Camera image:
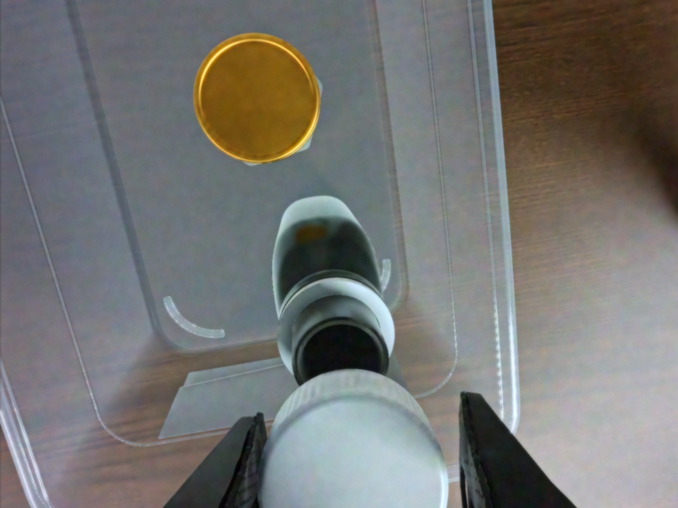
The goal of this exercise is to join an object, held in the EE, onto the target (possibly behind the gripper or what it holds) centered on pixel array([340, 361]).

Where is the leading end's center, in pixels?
(351, 450)

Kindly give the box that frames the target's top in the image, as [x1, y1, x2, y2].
[291, 315, 388, 406]

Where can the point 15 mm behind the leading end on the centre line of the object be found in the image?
(352, 486)

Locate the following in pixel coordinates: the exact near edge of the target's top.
(332, 315)

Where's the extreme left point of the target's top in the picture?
(291, 370)

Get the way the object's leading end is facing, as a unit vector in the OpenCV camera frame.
[0.01, 0.01, 1.00]

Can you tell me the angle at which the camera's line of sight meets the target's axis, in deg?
25 degrees

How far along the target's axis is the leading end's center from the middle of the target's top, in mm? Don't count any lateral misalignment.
26 mm

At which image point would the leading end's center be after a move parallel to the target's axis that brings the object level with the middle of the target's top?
(340, 386)

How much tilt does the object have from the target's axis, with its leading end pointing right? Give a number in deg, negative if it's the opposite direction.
2

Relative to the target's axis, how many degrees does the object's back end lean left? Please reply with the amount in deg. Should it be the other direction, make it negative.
2

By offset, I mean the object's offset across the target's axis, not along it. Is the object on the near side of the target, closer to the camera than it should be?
No

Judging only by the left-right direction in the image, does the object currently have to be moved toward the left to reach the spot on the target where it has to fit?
No

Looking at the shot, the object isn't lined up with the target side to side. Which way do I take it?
Right

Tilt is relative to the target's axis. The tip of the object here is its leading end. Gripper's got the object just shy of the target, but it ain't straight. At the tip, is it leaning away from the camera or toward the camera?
Away
